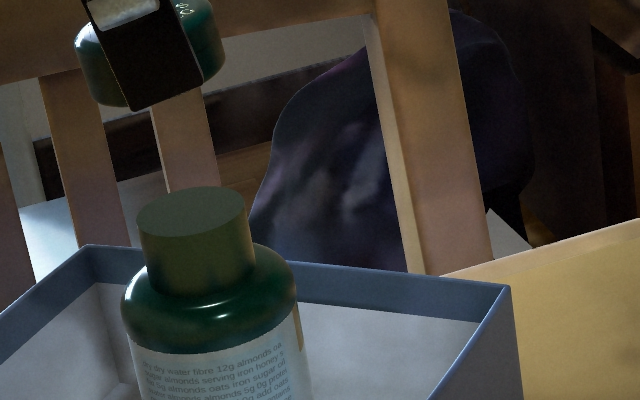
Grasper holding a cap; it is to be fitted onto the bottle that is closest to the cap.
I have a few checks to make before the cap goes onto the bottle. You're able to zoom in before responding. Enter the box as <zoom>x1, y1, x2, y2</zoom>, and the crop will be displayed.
<zoom>40, 0, 370, 330</zoom>
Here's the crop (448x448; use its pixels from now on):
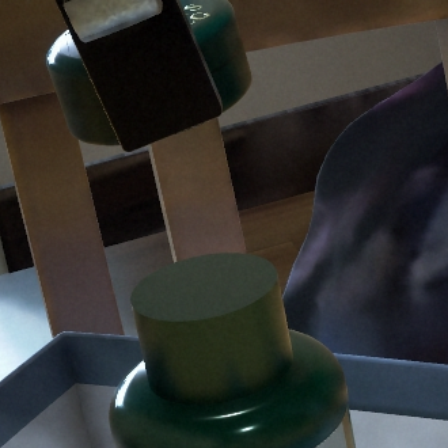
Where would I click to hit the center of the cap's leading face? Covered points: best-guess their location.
(161, 104)
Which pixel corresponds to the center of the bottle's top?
(203, 286)
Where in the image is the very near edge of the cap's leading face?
(167, 137)
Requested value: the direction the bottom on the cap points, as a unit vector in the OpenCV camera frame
[0.24, 0.88, 0.42]
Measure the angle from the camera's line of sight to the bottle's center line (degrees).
65.0
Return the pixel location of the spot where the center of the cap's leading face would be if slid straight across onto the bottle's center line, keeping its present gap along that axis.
(172, 133)
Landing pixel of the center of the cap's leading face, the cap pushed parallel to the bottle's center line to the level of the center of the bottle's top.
(192, 254)
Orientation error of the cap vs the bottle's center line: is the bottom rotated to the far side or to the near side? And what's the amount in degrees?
1.0° to the near side
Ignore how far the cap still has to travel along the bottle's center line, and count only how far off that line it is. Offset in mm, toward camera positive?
-17.1 mm
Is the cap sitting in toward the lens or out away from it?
out
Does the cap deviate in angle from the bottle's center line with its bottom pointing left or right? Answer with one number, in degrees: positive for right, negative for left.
5.2
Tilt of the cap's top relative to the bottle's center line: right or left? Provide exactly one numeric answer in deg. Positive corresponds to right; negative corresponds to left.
-5.2
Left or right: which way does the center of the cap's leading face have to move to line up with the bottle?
right
